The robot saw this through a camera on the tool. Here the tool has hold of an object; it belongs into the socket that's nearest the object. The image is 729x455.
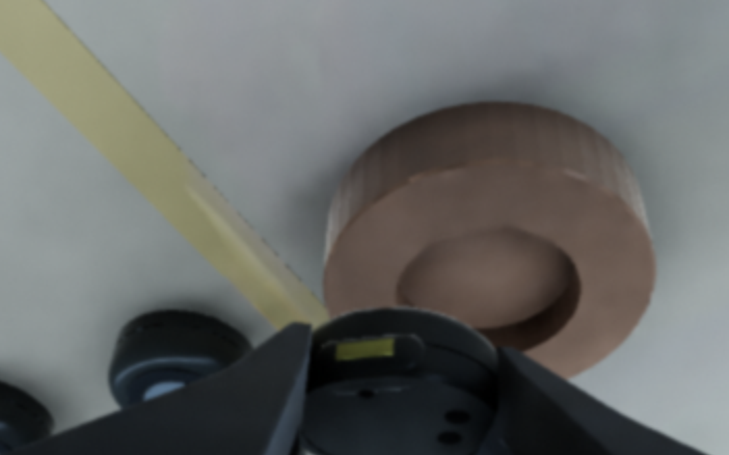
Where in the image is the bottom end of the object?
[398, 350]
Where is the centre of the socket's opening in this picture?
[486, 296]
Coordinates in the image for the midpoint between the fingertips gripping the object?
[396, 374]
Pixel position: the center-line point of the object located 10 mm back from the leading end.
[394, 413]
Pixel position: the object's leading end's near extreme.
[391, 296]
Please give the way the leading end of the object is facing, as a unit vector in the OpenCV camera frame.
[0.06, -0.87, 0.48]
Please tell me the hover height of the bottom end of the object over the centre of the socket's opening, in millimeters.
25.7 mm
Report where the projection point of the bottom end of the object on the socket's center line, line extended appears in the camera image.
[495, 417]
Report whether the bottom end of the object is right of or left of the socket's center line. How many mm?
Left, 13.8 mm
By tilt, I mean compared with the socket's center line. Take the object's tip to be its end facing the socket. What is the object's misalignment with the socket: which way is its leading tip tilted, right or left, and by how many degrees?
Right, 2 degrees
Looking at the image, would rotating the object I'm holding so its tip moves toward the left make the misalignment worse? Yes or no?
No
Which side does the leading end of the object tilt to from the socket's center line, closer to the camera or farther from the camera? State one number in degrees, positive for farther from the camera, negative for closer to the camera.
-9
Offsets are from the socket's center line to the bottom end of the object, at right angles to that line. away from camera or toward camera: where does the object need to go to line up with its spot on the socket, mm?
away from camera, 15.9 mm
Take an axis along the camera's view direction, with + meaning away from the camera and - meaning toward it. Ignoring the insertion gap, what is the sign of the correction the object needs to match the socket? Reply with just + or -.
+
